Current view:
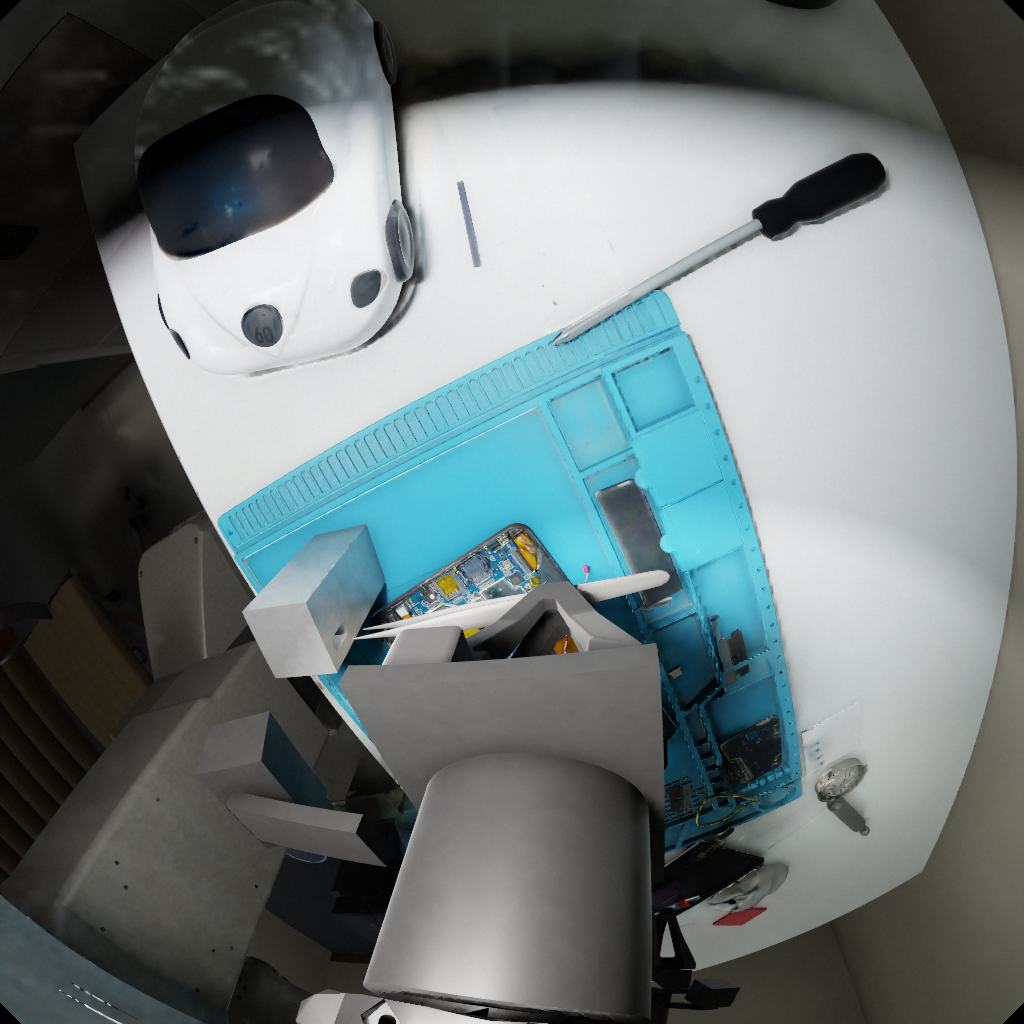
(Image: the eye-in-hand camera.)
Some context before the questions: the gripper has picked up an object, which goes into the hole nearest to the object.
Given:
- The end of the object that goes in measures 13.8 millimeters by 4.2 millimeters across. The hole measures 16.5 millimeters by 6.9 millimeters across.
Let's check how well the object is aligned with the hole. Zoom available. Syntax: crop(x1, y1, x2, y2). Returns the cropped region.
crop(260, 520, 480, 740)
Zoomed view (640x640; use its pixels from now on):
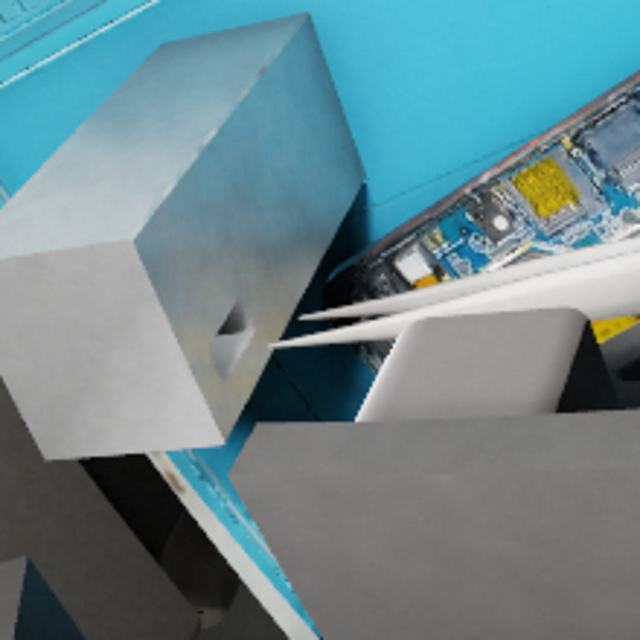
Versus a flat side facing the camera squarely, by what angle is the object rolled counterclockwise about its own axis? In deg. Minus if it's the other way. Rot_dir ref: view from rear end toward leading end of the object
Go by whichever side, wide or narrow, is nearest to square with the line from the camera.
15
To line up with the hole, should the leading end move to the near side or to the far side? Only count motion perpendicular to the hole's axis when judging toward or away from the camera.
far side
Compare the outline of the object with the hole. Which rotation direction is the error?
Clockwise
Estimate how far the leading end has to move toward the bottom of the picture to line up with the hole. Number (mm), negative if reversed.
0.0
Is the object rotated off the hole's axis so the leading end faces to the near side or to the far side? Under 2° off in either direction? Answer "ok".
ok
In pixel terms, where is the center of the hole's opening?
(232, 338)
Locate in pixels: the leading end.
(284, 332)
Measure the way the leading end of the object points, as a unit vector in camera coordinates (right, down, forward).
[-0.98, 0.21, 0.07]
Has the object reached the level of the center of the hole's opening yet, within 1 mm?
no
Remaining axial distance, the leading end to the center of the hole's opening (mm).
11.4 mm
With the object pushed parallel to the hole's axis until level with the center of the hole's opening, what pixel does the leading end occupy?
(219, 340)
